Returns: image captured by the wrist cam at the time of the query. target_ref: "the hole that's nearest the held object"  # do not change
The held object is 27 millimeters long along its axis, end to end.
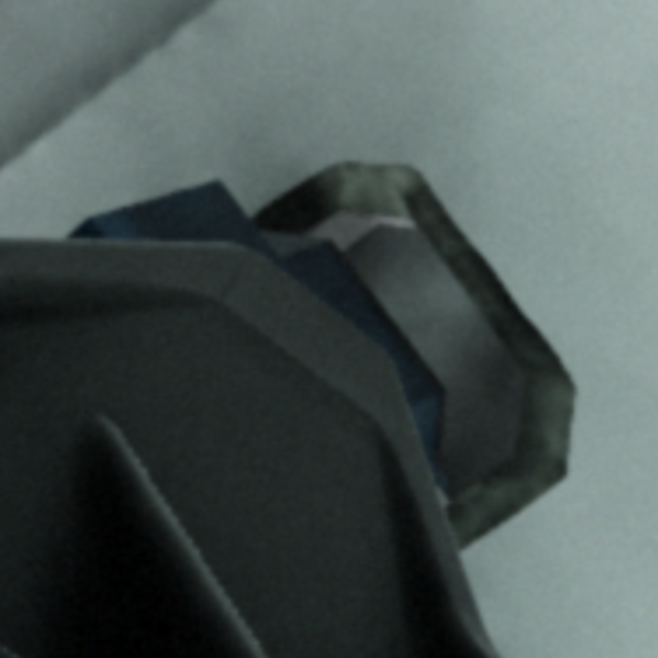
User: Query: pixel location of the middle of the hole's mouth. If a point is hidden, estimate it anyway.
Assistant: [402, 345]
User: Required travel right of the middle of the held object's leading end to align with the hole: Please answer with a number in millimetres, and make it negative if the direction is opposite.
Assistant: 3
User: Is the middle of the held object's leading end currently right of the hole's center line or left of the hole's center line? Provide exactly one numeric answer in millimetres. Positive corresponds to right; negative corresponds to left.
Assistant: -3
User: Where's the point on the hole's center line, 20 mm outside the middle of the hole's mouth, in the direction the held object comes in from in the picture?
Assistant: [316, 323]
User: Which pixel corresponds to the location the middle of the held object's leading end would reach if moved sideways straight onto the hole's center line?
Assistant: [385, 341]
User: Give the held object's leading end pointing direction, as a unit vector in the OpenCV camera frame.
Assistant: [0.40, -0.07, 0.91]
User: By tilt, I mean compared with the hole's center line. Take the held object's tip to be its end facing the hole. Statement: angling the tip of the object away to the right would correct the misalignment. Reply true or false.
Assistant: false
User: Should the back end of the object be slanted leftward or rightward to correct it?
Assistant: It should be slanted rightward.
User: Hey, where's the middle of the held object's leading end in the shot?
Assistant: [335, 359]
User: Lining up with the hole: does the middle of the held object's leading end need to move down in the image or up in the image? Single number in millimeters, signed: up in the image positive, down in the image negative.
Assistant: 1
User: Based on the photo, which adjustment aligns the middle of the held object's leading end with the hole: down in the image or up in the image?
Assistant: Up
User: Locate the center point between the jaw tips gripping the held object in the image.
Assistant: [197, 390]
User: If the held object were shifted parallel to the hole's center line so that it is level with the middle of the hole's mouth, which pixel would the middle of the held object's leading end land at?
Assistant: [354, 363]
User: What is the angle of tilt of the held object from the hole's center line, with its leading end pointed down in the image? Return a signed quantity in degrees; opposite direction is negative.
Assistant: -13
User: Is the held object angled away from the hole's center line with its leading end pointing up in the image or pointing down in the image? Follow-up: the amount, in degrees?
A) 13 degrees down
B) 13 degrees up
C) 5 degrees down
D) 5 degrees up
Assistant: B
